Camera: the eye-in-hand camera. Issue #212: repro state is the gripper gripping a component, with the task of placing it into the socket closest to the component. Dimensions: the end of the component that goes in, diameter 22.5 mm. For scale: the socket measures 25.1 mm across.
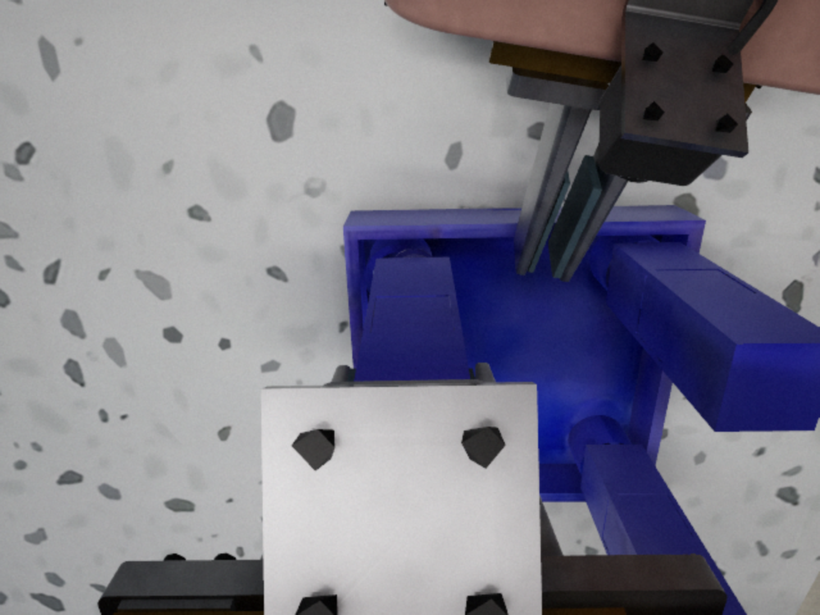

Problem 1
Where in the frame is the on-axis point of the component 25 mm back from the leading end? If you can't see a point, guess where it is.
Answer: [413, 290]

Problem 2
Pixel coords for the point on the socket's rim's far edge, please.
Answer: [397, 302]

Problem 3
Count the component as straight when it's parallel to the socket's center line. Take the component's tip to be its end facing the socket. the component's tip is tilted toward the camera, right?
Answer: yes

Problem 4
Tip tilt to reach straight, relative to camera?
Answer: 3° away from the camera.

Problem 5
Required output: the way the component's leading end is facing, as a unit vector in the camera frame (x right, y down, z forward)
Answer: [0.01, -0.44, 0.90]

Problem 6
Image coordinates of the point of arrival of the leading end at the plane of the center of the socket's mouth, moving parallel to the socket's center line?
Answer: [413, 266]

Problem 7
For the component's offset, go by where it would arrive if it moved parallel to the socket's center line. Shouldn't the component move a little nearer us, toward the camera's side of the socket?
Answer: No

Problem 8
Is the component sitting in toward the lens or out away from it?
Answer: in

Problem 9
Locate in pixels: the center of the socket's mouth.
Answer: [399, 277]

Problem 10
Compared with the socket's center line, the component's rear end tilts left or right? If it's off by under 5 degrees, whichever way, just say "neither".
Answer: neither

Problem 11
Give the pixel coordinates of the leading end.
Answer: [413, 268]

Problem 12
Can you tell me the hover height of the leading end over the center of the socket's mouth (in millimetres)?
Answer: 2.4
